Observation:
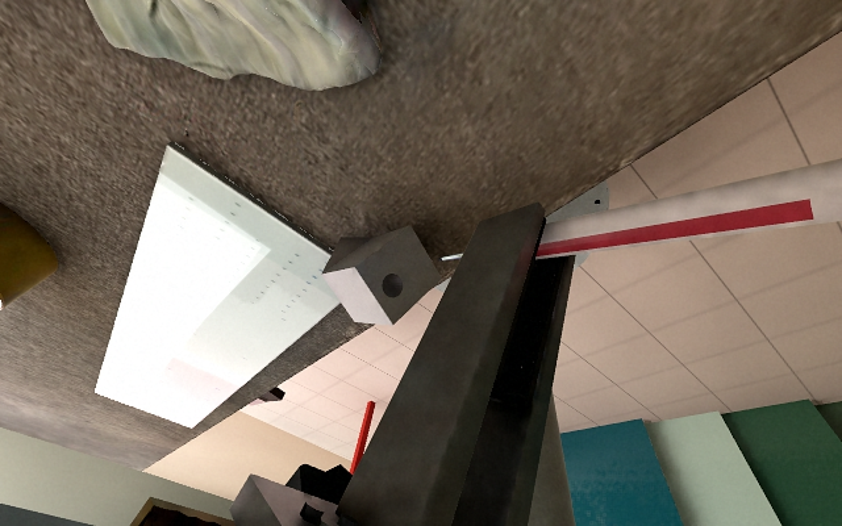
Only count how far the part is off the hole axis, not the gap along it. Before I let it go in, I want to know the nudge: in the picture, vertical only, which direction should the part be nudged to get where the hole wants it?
Down
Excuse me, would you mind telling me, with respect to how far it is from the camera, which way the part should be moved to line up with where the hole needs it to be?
Nearer the camera
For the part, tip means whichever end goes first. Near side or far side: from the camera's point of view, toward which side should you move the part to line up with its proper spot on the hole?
Near side
